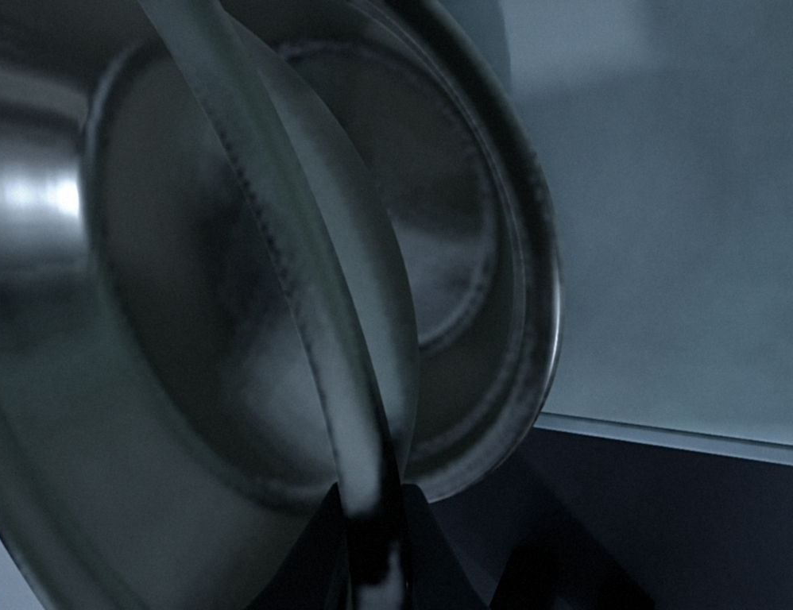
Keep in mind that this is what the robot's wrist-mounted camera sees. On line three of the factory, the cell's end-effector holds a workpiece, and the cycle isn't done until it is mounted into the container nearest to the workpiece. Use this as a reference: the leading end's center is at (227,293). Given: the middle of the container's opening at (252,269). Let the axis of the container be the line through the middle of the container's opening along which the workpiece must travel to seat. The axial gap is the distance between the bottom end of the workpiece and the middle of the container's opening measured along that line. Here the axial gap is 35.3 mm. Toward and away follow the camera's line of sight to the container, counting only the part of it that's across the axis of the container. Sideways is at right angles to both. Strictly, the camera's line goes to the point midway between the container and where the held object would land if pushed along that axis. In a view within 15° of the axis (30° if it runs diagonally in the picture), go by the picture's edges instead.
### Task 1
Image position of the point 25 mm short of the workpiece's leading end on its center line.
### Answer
(162,317)
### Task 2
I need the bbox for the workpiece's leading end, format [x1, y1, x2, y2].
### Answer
[103, 44, 412, 497]
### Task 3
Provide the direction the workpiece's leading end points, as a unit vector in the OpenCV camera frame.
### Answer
[0.61, -0.31, 0.73]
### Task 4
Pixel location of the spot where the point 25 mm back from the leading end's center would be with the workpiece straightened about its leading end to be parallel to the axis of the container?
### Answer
(172,327)
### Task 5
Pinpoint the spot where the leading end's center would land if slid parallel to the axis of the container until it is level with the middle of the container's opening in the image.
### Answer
(290,254)
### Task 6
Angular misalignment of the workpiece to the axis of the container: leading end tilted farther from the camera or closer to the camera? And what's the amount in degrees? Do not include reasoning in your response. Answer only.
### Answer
4 degrees closer
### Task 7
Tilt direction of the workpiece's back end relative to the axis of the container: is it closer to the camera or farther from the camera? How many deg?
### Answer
4 degrees farther
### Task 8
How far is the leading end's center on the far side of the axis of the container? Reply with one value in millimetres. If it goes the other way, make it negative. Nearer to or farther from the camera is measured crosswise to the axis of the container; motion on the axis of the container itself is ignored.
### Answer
-23.5
